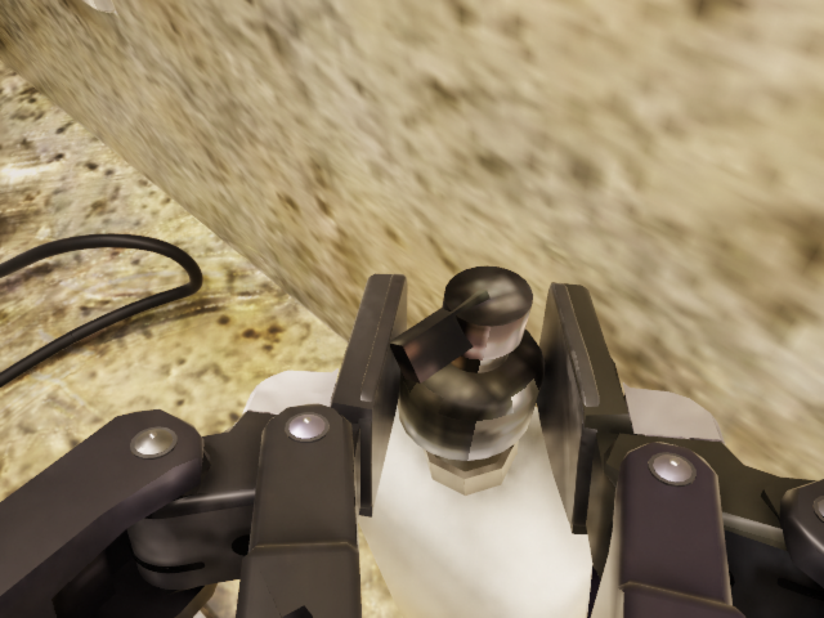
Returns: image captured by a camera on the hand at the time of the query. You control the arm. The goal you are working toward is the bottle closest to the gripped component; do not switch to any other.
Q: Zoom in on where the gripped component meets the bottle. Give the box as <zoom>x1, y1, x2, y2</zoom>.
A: <zoom>290, 200, 640, 550</zoom>
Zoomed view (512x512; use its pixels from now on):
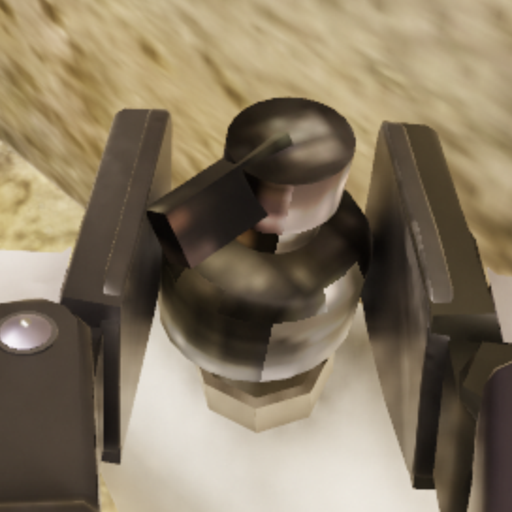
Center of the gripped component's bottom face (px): (256, 302)
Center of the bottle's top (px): (261, 339)
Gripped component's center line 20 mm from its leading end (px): (277, 200)
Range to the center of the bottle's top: 14.9 cm
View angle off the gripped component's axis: 36°
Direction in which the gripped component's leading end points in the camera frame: [-0.07, 0.68, 0.73]
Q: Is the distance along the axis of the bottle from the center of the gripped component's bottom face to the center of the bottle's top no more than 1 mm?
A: No
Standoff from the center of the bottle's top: 11 mm
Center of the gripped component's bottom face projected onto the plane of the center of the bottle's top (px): (258, 339)
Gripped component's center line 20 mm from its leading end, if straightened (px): (253, 222)
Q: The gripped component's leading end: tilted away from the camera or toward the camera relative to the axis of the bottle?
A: Toward
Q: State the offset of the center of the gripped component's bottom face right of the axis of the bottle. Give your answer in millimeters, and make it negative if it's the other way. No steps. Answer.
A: 0
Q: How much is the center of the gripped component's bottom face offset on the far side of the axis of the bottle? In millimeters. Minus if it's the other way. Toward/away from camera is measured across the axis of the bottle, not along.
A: 0
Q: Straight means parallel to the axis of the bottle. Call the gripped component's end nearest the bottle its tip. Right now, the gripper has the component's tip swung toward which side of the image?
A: Left
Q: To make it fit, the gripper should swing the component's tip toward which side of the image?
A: Right
